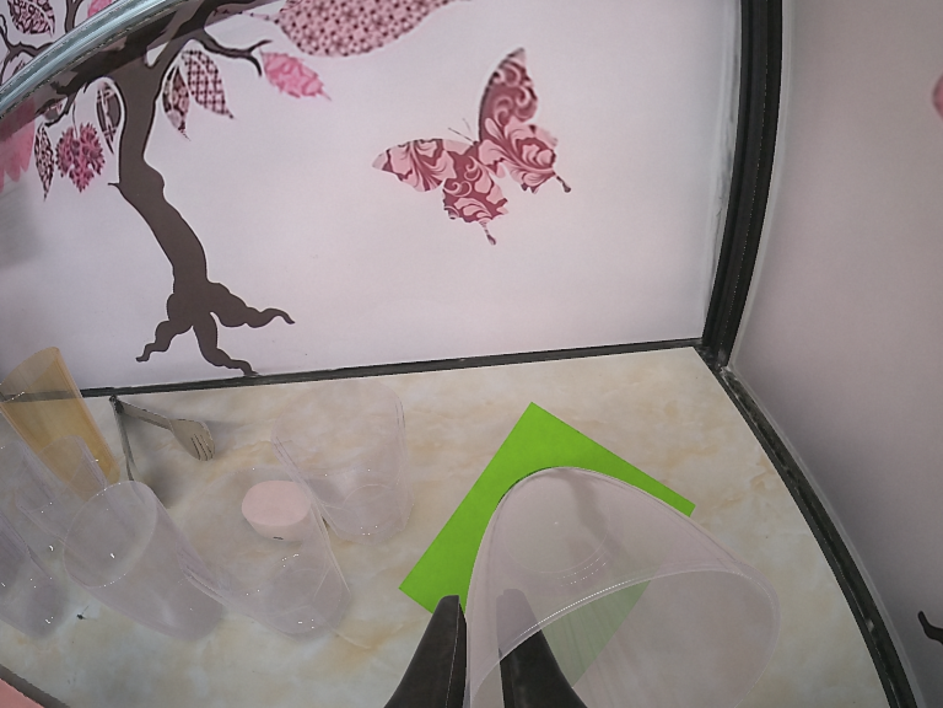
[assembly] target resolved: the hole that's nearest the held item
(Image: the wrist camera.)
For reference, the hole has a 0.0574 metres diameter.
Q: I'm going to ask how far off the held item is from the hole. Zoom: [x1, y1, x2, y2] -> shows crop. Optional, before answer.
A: [240, 208, 740, 708]
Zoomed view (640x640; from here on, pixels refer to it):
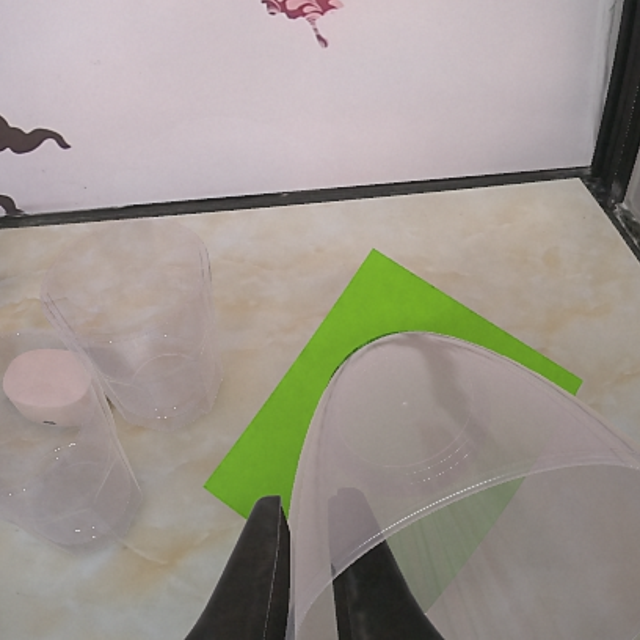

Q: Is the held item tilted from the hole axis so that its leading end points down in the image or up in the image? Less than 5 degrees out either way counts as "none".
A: up

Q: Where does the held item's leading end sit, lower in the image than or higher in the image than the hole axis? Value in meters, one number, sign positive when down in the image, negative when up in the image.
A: -0.0039

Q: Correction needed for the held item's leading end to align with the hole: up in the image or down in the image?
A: down
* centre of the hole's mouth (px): (406, 415)
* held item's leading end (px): (405, 408)
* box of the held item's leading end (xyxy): [319, 329, 486, 476]
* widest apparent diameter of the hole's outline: 171 px
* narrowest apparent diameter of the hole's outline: 164 px
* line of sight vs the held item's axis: 33 degrees
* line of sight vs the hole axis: 6 degrees
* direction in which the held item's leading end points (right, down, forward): [-0.04, -0.12, 0.99]

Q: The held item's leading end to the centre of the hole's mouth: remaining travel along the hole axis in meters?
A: Unclear when looking along the axis: about 0.0230 to 0.0430 m. A side view would help.
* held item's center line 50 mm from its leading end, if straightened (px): (424, 420)
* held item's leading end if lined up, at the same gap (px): (414, 421)
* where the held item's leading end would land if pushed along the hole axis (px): (398, 403)
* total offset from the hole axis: 0.0047 m
